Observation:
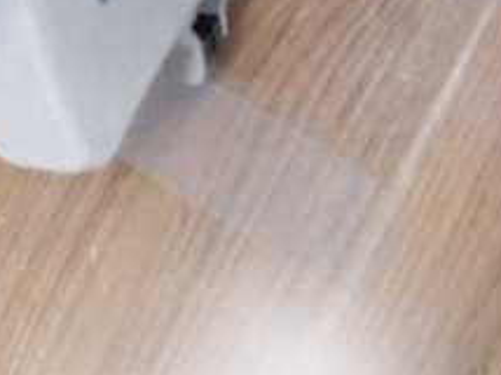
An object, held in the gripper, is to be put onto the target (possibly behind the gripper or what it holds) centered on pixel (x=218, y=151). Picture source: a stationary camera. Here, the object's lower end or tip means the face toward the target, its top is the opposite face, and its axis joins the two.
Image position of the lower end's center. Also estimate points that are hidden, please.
[250, 157]
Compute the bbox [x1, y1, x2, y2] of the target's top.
[60, 37, 383, 287]
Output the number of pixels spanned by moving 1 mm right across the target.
2.0
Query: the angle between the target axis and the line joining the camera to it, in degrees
24
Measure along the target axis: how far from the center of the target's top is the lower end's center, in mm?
Hard to tell at this size: roughly 9 to 37 mm. A closer look would settle it.
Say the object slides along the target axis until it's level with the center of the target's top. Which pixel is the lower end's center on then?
[247, 174]
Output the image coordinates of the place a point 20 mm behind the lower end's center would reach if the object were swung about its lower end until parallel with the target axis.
[253, 137]
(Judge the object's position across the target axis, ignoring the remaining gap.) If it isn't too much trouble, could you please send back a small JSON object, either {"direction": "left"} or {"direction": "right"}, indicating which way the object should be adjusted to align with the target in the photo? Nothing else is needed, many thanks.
{"direction": "left"}
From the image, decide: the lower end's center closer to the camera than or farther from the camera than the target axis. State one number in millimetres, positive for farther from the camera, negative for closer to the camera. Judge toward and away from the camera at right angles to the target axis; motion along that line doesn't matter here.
-11
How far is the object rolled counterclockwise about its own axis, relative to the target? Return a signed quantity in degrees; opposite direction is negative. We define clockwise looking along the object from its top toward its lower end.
-1
